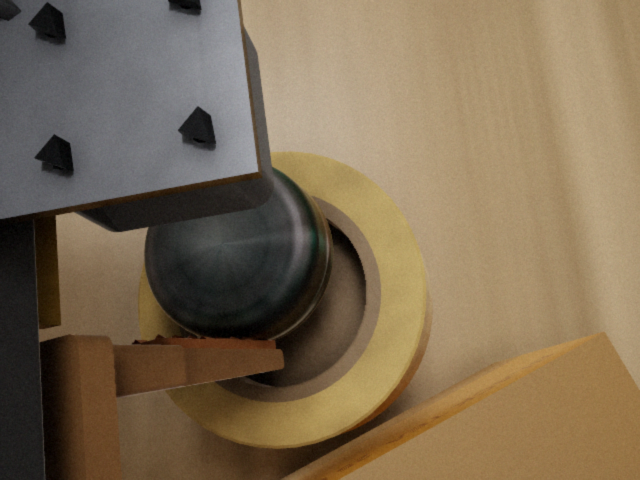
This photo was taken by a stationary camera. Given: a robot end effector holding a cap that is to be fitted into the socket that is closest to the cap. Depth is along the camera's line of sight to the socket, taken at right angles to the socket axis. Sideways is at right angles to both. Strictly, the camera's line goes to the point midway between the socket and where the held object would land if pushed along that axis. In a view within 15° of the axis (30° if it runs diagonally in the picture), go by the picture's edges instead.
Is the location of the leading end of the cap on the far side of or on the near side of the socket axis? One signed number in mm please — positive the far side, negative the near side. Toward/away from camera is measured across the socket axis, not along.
8
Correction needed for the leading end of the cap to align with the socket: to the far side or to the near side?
near side
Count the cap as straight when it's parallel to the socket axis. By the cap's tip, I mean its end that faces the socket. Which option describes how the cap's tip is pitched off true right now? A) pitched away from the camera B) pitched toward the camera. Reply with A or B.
B
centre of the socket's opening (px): (275, 293)
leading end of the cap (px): (249, 257)
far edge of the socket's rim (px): (200, 254)
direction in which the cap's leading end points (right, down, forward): [0.28, 0.20, 0.94]
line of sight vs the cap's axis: 23.9°
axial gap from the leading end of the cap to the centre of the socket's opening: 5 mm
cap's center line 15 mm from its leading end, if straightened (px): (229, 246)
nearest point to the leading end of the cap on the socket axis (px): (270, 291)
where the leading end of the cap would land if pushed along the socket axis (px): (255, 261)
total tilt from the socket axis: 4.2°
